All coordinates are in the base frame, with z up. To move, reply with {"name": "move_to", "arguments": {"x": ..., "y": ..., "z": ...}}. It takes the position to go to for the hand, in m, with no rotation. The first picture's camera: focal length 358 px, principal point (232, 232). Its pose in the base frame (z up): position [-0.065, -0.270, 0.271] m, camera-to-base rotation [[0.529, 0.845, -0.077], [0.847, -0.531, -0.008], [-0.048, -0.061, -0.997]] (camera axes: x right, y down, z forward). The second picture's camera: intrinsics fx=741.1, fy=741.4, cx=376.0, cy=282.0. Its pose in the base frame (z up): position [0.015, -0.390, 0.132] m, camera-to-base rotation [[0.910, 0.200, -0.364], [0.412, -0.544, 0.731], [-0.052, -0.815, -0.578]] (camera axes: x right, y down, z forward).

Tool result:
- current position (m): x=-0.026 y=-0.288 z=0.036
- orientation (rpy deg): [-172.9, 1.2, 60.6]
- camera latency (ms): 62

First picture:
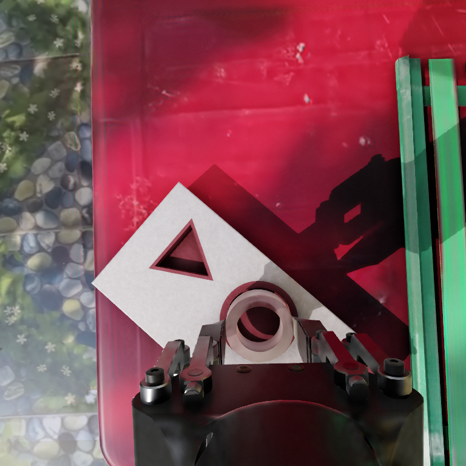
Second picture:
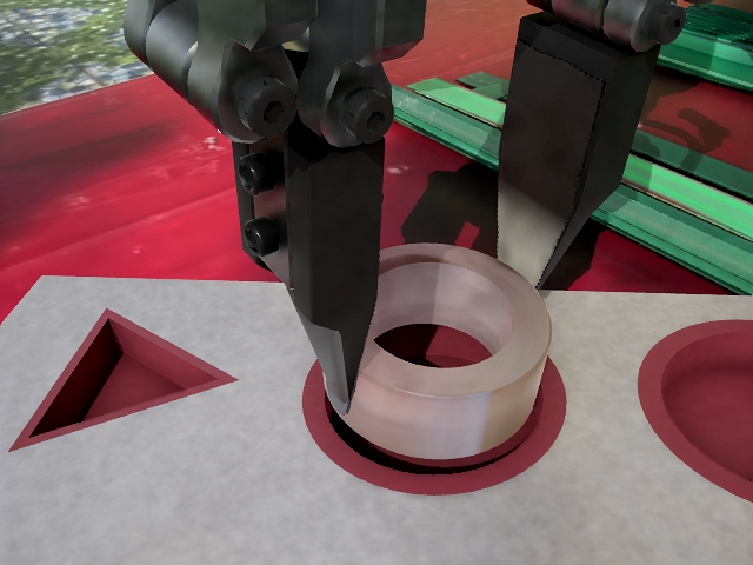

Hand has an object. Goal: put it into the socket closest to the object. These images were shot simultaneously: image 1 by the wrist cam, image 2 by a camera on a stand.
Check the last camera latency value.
62 ms
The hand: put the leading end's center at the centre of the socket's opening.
{"name": "move_to", "arguments": {"x": -0.025, "y": -0.288, "z": 0.032}}
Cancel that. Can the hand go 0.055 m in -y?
{"name": "move_to", "arguments": {"x": -0.026, "y": -0.343, "z": 0.036}}
